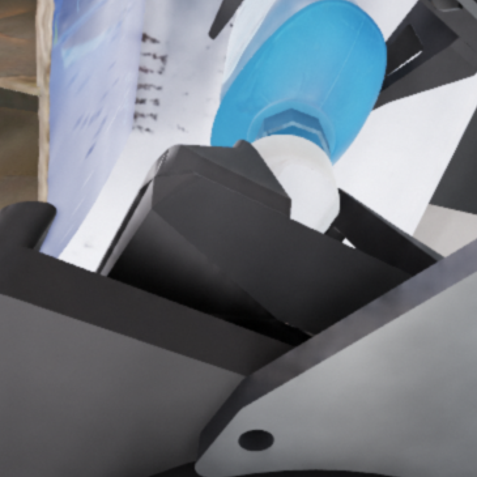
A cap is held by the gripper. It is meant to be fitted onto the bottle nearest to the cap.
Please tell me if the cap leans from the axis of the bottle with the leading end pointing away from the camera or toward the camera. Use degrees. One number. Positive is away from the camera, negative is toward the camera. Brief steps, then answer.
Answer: Leading end at (282, 180)
10 mm back along its center line: (283, 198)
If it were straight, that would be at (283, 198)
The difference has a component of 0.2 px toward the camera
At about 2.9 px/mm, that's 0.2 / 2.9 = 0.1 mm
Its tail end leans asin(0.1 / 10) = 1° that way, so its leading end points away from the camera
Answer: +1
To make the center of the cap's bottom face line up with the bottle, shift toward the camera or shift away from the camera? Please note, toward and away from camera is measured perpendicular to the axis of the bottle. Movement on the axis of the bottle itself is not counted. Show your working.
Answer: Leading end at (282, 180), bottle at (292, 156)
Gap along the axis ≈ 19.9 mm
Pushed straight on, it lands at (281, 150)
Its miss has a component of 7.3 px toward the camera
Scale that way ≈ 2.59 px/mm
Offset = 7.3 / 2.59 = 2.8 mm
Answer: Away
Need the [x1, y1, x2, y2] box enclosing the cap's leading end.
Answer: [230, 134, 333, 222]
